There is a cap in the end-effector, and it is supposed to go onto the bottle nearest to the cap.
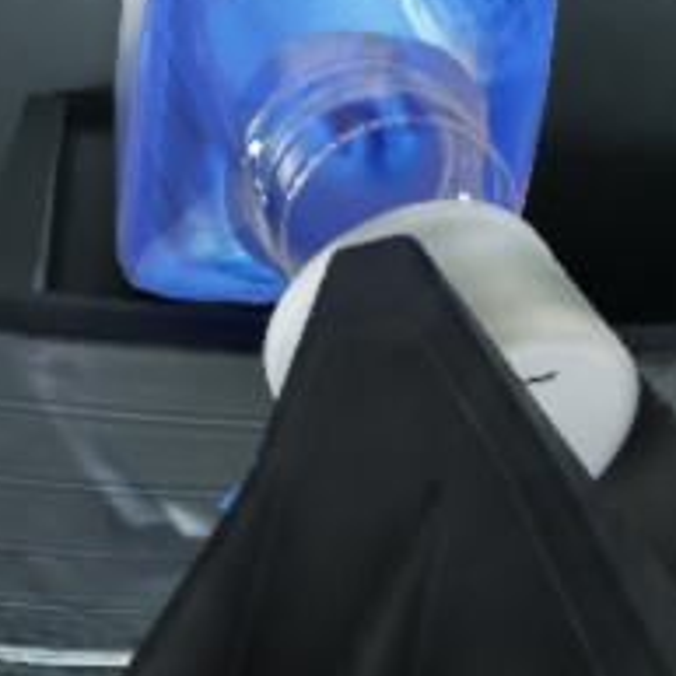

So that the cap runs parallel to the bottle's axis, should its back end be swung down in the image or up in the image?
Up

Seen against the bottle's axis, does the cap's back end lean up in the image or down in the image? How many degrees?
Down, 13°

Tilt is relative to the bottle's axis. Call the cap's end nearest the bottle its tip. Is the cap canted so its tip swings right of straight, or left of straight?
Left

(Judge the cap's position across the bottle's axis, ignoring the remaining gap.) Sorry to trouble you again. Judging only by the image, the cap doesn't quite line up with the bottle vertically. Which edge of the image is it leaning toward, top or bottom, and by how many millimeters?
Bottom, 11.7 mm

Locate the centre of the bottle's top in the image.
(402, 231)

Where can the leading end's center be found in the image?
(413, 326)

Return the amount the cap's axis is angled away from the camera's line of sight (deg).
47°

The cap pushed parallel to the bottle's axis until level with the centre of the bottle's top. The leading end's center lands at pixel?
(402, 309)

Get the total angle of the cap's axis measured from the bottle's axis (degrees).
14°
